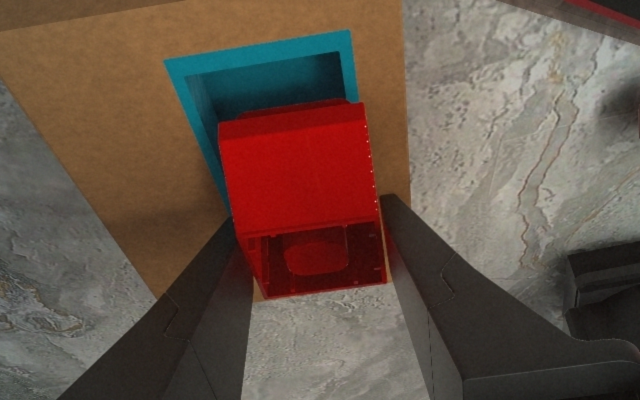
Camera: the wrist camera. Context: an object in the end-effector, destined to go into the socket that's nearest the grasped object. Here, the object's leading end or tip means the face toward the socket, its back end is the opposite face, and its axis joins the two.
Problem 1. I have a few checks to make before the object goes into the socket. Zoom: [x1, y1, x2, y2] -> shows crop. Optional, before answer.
[130, 0, 470, 340]
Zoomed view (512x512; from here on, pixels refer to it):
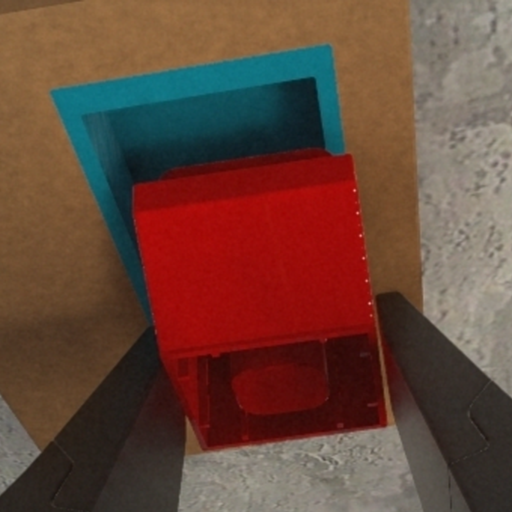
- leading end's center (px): (271, 270)
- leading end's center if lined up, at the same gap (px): (236, 242)
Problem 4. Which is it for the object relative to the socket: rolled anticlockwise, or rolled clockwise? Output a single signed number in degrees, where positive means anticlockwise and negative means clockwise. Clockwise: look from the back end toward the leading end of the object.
0.2
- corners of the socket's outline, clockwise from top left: (79, 114), (315, 76), (352, 328), (177, 354)
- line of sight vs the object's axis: 54.3°
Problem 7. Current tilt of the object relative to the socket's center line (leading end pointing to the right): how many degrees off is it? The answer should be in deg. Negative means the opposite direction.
1.2
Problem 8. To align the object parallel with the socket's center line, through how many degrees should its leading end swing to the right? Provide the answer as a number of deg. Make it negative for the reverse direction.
-1.2
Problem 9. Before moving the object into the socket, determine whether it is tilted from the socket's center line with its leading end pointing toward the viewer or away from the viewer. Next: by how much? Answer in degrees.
toward, 0.3°
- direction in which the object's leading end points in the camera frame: [-0.08, -0.83, 0.56]
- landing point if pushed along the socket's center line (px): (270, 264)
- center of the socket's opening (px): (235, 236)
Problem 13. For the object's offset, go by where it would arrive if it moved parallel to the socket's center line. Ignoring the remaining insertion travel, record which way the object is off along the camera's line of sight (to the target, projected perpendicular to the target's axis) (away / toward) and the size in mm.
Away, 8.4 mm
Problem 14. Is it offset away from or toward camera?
Away
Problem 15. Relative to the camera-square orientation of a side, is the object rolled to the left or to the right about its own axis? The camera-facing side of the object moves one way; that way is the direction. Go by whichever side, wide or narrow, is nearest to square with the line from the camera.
left
